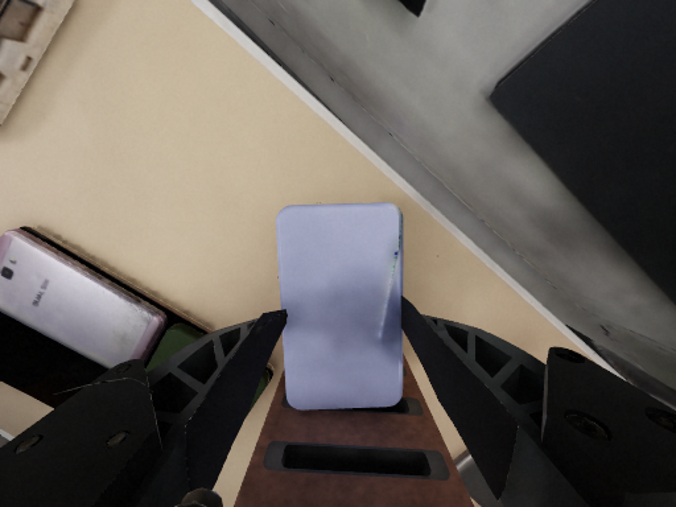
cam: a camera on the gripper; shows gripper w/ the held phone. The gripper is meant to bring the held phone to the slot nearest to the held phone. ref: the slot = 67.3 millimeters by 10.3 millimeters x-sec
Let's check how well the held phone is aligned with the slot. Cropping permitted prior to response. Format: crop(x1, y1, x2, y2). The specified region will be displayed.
crop(140, 127, 520, 507)
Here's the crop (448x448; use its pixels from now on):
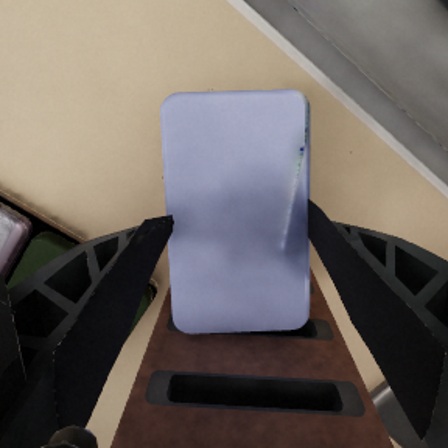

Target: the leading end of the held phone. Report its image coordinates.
(241, 327)

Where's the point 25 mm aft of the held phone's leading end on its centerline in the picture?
(239, 279)

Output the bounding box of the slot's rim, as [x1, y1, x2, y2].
[183, 314, 316, 336]

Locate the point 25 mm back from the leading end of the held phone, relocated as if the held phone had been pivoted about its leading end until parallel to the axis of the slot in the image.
(244, 281)

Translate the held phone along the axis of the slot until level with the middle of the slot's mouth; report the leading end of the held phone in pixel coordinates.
(240, 331)

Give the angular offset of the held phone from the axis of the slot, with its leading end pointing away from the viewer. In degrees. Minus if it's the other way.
-2

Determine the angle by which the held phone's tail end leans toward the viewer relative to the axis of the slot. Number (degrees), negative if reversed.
-2

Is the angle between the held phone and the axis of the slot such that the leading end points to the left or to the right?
Right

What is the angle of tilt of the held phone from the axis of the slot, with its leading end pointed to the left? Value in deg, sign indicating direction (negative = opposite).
-5

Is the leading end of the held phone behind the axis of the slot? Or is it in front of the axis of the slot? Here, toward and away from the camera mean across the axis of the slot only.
In front
